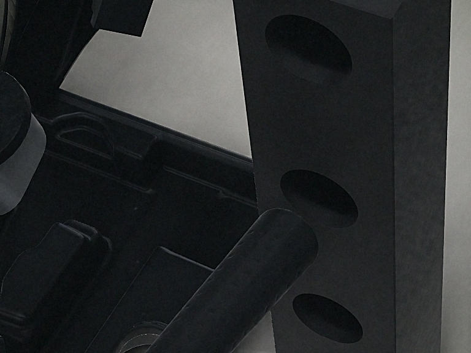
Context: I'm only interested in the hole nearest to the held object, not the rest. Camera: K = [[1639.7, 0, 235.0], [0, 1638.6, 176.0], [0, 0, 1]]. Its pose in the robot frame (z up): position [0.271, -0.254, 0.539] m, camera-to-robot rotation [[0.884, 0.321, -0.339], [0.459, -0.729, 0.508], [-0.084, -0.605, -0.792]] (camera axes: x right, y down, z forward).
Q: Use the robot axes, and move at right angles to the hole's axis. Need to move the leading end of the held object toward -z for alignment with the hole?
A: No
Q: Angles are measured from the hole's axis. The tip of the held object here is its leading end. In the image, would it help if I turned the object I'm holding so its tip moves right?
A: No
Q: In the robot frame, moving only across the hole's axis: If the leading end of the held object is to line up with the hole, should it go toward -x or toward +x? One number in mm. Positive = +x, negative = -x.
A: 4.1
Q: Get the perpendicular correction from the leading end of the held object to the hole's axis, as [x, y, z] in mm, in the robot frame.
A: [4.1, 0.0, 5.2]
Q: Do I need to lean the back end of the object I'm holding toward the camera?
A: No.
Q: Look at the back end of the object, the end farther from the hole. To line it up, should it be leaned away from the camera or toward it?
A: Away
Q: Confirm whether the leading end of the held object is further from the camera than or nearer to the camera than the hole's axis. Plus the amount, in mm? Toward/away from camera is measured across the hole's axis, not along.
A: 6.3 mm further
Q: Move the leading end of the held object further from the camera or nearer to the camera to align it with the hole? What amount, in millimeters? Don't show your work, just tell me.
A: 6.3 mm nearer
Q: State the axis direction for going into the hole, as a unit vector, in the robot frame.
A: [0.00, 1.00, 0.00]
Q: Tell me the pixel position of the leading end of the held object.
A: (290, 234)
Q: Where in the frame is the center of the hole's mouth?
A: (319, 199)
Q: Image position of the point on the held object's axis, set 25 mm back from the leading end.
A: (250, 279)
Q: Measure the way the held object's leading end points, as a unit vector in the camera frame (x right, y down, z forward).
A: [0.51, -0.53, 0.67]
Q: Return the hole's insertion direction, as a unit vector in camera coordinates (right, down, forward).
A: [0.46, -0.73, 0.51]
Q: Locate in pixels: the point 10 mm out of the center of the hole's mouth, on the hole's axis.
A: (305, 222)
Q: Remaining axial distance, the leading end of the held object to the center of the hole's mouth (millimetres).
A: 13.1 mm
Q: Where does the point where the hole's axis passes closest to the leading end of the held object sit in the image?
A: (301, 229)
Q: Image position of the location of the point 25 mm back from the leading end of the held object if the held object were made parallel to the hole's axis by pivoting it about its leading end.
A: (254, 294)
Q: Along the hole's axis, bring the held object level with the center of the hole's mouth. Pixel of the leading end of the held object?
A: (308, 204)
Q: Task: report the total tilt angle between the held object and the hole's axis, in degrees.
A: 15
